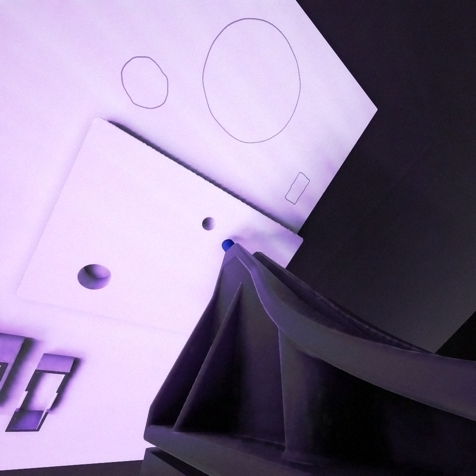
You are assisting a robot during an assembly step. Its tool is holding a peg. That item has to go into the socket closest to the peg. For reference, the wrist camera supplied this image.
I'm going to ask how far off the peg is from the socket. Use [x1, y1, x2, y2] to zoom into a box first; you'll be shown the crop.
[180, 180, 280, 280]
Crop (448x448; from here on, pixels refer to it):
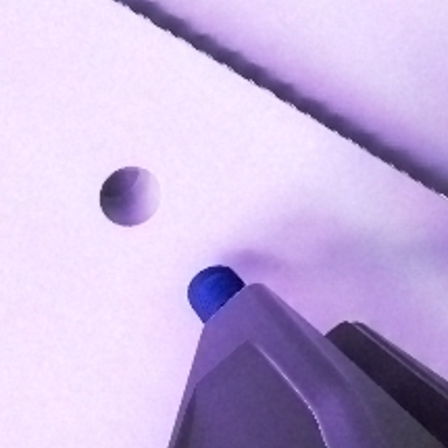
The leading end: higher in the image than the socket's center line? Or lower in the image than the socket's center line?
Lower
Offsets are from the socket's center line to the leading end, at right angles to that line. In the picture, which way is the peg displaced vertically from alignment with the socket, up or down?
Down
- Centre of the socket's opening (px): (131, 197)
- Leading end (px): (213, 289)
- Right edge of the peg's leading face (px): (239, 285)
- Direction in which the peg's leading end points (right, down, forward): [-0.35, -0.37, 0.86]
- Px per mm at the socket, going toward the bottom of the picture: 6.6
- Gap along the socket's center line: 9.8 mm
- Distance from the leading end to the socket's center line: 14.7 mm
